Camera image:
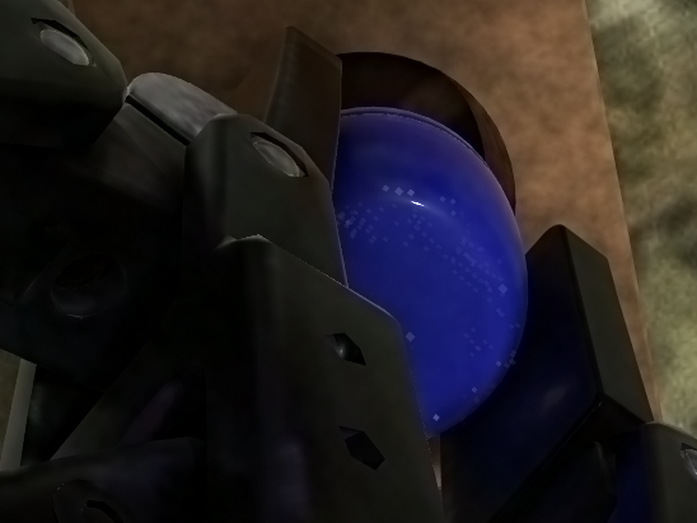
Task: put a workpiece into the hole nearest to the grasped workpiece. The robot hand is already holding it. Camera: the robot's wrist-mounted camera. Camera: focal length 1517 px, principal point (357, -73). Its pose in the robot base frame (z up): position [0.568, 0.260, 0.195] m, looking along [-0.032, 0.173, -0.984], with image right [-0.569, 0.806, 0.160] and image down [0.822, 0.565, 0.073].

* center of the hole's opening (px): (361, 210)
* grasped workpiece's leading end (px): (372, 227)
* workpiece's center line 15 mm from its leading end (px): (373, 287)
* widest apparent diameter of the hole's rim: 321 px
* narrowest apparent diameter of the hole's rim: 305 px
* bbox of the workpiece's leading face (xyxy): [241, 103, 504, 347]
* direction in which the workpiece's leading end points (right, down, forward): [0.01, -0.21, 0.98]

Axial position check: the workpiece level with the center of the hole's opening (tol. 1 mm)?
no
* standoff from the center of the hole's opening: 7.4 mm
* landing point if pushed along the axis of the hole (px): (361, 210)
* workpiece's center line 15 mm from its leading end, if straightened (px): (398, 267)

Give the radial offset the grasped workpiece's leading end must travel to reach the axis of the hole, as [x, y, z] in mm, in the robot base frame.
[0.1, 0.0, 0.0]

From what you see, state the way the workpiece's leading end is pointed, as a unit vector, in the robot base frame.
[-0.20, 0.06, -0.98]

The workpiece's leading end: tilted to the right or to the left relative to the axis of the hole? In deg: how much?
right, 9 degrees

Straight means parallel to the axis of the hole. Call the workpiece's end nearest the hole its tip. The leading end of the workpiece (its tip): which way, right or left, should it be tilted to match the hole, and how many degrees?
Left, 9°

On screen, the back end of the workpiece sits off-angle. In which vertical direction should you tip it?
Up

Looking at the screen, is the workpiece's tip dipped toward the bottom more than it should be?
No

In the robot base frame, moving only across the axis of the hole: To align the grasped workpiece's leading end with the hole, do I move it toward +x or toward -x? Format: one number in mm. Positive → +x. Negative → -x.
+0.1
